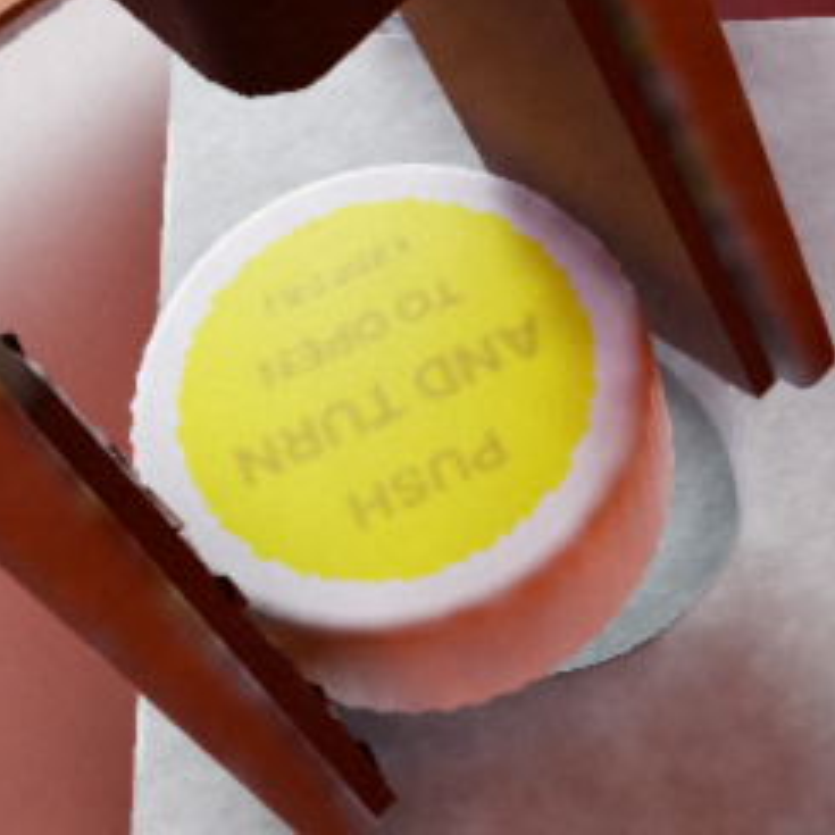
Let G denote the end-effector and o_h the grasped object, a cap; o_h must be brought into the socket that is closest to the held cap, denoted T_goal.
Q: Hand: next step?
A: Tilt the cap's tail end 9° to the right and 3° further from the camera, pivoting on its lower end. Move the cap 7 mm to the right and 11 mm further from the camera. Then slide it straight in.
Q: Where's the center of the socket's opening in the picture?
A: (508, 453)
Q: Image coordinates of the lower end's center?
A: (424, 471)
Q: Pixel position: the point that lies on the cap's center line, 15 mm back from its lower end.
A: (382, 381)
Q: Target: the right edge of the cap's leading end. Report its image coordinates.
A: (674, 446)
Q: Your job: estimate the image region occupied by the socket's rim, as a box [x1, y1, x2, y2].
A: [270, 256, 747, 676]
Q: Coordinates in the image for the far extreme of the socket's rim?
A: (499, 255)
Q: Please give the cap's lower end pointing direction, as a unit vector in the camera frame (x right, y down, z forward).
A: [0.20, 0.51, 0.84]
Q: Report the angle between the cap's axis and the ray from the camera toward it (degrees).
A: 27°
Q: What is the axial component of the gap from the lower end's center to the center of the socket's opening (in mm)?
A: 17 mm
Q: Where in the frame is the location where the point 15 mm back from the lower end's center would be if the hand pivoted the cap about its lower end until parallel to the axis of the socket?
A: (417, 369)
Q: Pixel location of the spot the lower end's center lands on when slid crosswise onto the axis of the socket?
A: (507, 346)
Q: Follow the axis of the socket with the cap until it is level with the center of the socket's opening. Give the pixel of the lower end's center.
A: (431, 572)
